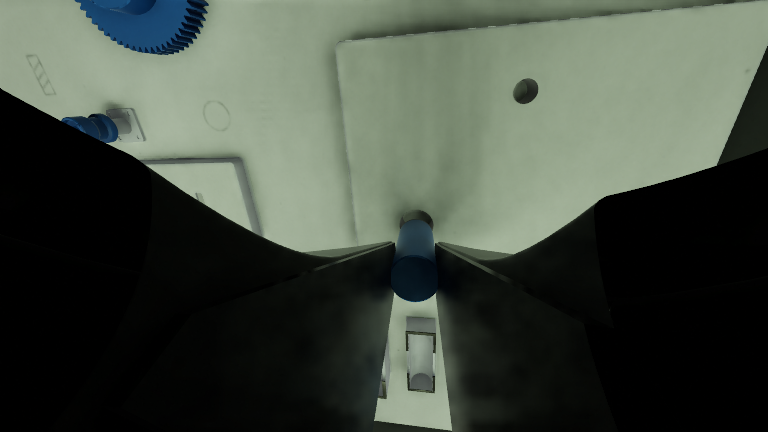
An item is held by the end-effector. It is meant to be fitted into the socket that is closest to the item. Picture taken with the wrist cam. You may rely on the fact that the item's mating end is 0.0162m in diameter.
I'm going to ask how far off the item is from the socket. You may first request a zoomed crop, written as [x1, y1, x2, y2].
[320, 160, 500, 340]
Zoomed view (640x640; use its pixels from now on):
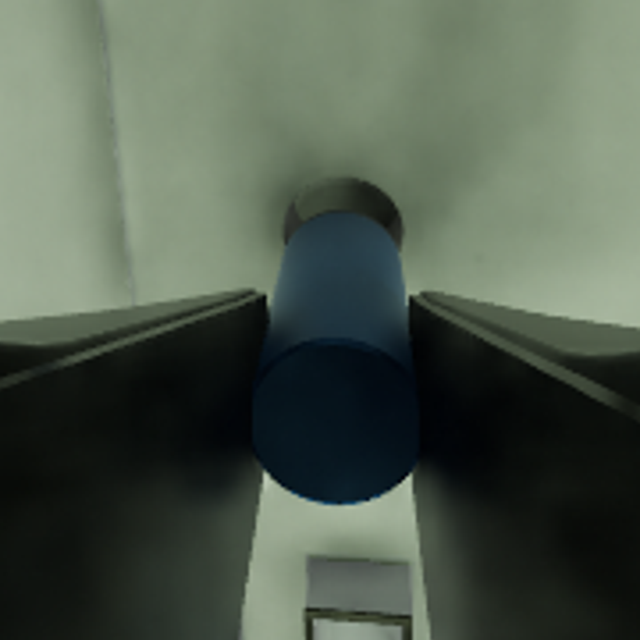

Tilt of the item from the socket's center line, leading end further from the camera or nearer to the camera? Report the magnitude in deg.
Further, 11.7°

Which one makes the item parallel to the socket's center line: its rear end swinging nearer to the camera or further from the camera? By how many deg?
Further, 11.7°
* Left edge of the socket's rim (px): (283, 226)
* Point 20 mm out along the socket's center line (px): (334, 303)
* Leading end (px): (341, 265)
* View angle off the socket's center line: 26.1°
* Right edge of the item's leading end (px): (400, 272)
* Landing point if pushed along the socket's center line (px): (343, 245)
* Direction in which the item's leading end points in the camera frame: [0.13, -0.22, 0.97]
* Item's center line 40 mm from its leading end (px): (334, 381)
